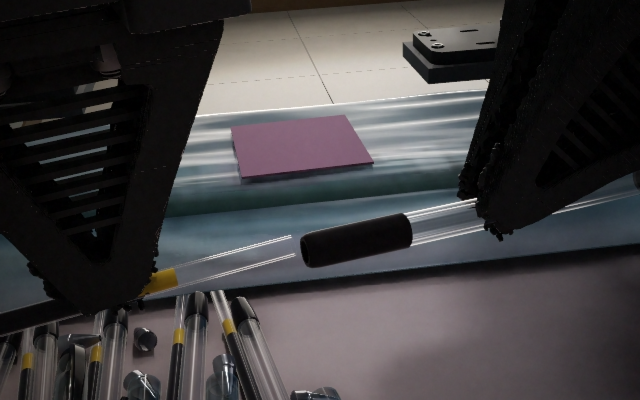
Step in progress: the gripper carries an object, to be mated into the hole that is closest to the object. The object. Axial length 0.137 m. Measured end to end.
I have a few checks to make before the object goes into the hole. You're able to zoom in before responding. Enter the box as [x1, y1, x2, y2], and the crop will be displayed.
[150, 150, 330, 330]
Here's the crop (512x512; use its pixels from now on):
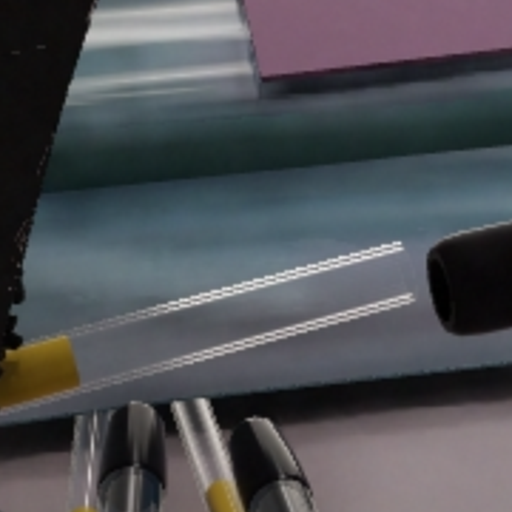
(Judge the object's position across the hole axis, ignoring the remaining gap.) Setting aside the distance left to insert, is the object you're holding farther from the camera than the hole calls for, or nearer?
Farther
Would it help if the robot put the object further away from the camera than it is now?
No
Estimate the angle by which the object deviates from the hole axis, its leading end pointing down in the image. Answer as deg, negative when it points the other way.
-0.2
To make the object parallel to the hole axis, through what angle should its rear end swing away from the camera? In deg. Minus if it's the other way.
-0.3
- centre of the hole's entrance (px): (442, 289)
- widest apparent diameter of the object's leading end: 61 px
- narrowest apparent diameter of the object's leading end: 14 px
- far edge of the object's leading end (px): (400, 273)
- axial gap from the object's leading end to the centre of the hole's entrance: 2.4 mm
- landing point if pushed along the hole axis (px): (430, 265)
